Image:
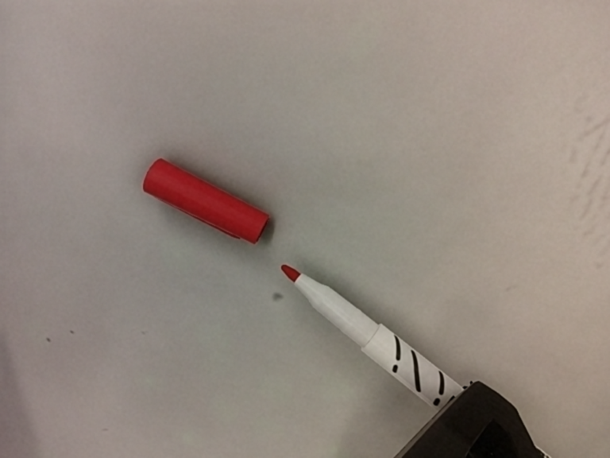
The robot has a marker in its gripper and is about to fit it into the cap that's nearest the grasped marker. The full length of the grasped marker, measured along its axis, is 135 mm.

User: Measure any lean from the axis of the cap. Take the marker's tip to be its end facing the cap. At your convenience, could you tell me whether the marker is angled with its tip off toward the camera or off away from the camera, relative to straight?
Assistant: Away
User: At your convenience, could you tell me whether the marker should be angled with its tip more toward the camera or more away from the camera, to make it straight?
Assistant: Toward
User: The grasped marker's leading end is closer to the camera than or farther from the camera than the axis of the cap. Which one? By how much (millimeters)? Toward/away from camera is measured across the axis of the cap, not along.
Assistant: Can't tell exactly from this view: somewhere between 10.0 mm closer and 14.0 mm farther. A closer look or another angle would help.
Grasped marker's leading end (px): (281, 265)
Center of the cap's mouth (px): (262, 230)
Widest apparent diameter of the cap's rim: 29 px
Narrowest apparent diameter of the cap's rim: 2 px
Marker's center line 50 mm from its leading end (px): (410, 367)
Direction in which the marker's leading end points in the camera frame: [-0.78, -0.61, 0.14]
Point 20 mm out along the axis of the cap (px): (317, 257)
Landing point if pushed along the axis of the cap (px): (251, 250)
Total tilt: 15°
